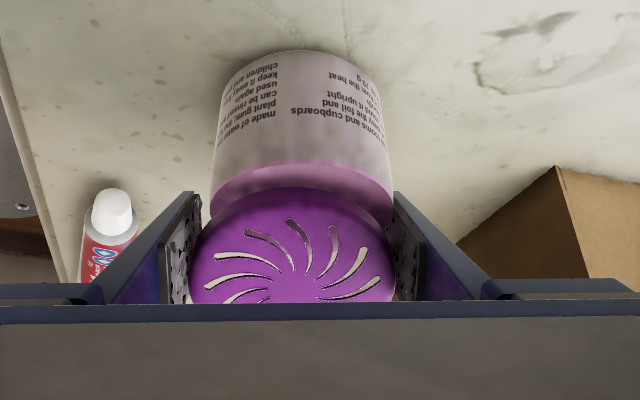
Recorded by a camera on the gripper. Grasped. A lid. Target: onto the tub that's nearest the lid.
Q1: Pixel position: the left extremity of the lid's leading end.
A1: (191, 274)
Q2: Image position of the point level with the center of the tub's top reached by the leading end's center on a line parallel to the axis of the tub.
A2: (293, 229)
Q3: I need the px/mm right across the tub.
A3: 3.2
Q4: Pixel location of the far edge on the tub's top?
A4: (301, 255)
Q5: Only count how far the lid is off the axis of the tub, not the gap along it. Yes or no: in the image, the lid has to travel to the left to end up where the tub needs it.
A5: No
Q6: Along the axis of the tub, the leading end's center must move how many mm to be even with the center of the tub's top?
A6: 15.1 mm
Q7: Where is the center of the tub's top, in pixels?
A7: (302, 216)
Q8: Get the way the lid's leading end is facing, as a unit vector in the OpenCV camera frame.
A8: [-0.05, -0.54, 0.84]
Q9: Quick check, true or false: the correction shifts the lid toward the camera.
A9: True
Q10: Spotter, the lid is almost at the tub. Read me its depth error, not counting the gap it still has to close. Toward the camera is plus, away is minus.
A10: -8.9 mm
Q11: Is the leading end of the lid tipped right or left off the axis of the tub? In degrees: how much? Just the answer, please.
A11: left, 0.9°
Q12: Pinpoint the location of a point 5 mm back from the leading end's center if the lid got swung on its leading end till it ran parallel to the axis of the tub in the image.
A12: (293, 287)
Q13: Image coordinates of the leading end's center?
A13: (293, 272)
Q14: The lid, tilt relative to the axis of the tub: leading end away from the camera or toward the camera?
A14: away
